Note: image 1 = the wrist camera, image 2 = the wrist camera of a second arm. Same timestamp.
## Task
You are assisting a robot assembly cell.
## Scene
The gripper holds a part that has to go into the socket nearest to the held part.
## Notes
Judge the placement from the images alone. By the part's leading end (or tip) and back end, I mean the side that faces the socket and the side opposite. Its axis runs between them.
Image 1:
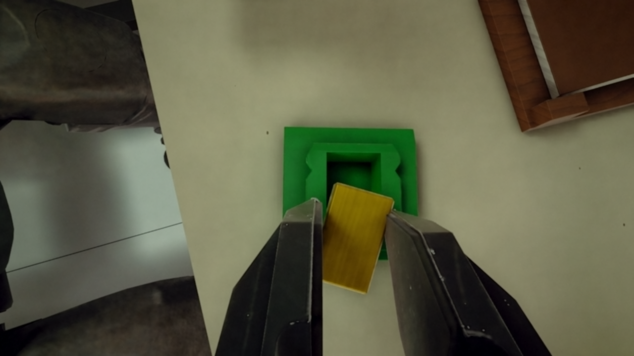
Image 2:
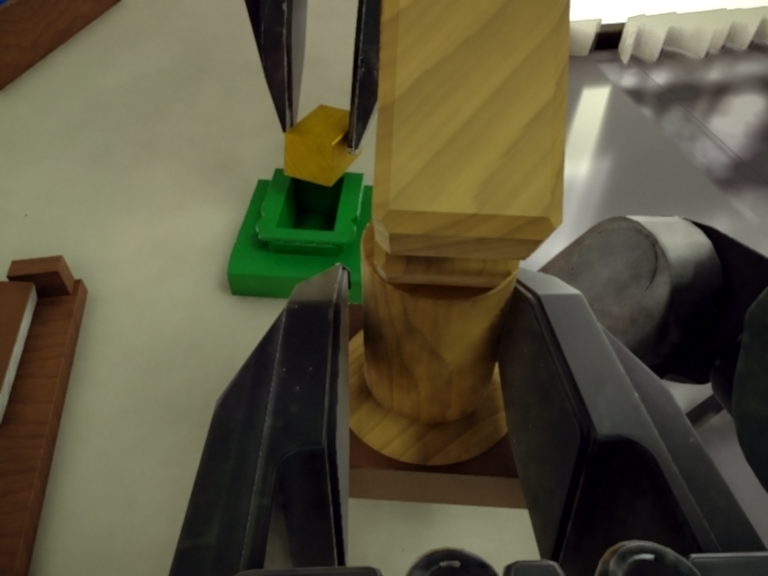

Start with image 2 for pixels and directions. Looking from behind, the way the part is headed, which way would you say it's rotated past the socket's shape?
Clockwise.
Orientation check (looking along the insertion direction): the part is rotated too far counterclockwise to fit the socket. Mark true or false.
False
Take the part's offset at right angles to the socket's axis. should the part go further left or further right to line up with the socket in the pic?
further left
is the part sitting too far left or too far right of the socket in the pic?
too far right
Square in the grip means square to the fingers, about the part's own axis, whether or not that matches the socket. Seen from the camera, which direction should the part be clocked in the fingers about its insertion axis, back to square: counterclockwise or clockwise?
counterclockwise
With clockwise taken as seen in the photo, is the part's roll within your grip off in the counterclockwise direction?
No
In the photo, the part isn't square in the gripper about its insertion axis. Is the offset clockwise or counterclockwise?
Clockwise
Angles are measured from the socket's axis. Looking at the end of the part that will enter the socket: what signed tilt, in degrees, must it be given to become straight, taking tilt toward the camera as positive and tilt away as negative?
-7°
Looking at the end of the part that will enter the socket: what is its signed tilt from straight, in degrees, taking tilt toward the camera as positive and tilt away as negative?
7°
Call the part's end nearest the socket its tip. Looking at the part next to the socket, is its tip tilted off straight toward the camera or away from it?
Its tip is tilted off toward the camera.
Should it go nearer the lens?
Yes
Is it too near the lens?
No
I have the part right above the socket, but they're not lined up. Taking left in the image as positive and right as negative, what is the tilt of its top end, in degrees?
-5°
